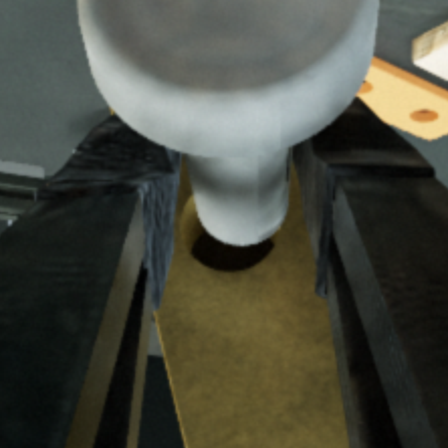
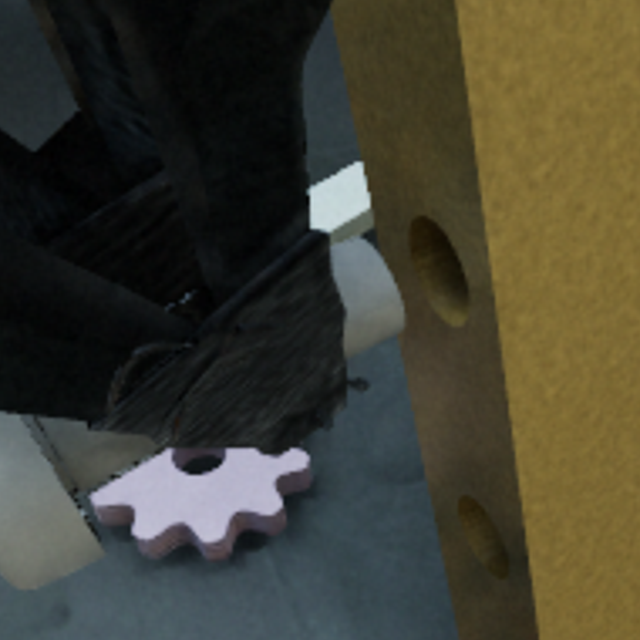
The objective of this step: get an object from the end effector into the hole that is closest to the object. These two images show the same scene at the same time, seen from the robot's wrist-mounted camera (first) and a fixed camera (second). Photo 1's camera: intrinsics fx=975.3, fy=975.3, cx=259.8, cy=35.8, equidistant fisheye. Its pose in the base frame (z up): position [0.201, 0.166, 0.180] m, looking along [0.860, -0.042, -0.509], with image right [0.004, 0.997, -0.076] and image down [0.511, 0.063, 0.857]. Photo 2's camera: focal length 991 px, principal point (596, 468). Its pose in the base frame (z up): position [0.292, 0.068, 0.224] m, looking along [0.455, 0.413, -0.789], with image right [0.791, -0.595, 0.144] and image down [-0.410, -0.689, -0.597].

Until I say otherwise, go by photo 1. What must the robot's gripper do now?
Swing the object's tail end 4 degrees nearer to the camera, pivoting on its leading end. Move the object 2.1 mm to the left. Then slide it straight in.
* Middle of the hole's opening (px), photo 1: (229, 224)
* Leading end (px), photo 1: (242, 204)
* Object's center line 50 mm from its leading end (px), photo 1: (228, 8)
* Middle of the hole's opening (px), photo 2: (438, 271)
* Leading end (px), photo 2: (379, 284)
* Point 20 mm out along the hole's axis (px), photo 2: (305, 321)
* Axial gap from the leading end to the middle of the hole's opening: 8.0 mm
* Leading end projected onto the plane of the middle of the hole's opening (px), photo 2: (430, 265)
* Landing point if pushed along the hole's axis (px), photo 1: (243, 222)

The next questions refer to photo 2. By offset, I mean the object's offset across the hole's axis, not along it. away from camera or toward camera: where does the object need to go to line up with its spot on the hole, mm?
toward camera, 1.8 mm

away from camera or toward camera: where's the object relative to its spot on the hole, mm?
away from camera, 1.8 mm
